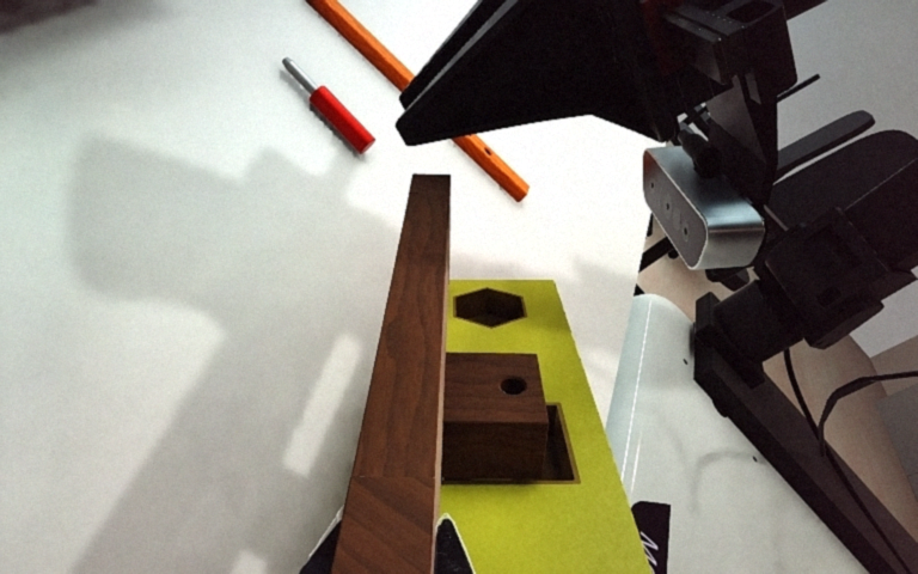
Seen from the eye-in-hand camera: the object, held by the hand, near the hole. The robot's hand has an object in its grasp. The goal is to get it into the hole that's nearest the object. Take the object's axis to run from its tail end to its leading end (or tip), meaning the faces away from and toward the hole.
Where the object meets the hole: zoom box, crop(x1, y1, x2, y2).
crop(290, 174, 690, 574)
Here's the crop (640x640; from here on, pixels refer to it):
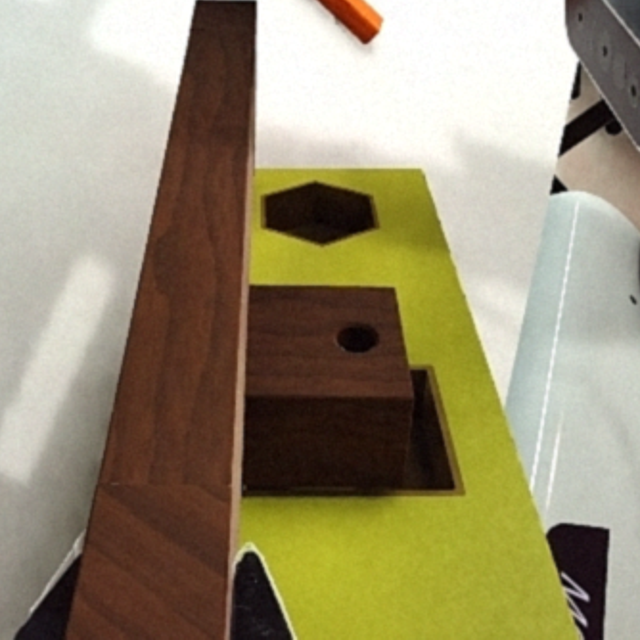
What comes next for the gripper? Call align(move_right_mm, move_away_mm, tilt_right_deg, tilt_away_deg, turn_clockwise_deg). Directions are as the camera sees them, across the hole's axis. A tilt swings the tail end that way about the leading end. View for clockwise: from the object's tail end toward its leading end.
align(7.0, 3.7, -1, 3, -1)
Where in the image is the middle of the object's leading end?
(303, 424)
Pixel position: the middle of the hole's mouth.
(342, 425)
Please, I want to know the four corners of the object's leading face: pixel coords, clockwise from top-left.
(216, 367), (386, 370), (403, 488), (207, 485)
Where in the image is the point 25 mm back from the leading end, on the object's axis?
(308, 312)
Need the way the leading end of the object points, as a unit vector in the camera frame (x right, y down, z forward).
[-0.02, 0.86, 0.52]
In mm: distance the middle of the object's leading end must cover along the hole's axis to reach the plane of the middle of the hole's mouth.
3.0 mm
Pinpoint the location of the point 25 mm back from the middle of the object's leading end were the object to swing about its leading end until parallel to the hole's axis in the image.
(306, 307)
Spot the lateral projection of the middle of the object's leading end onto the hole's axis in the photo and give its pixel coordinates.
(343, 412)
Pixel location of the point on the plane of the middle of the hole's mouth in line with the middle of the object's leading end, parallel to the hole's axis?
(302, 437)
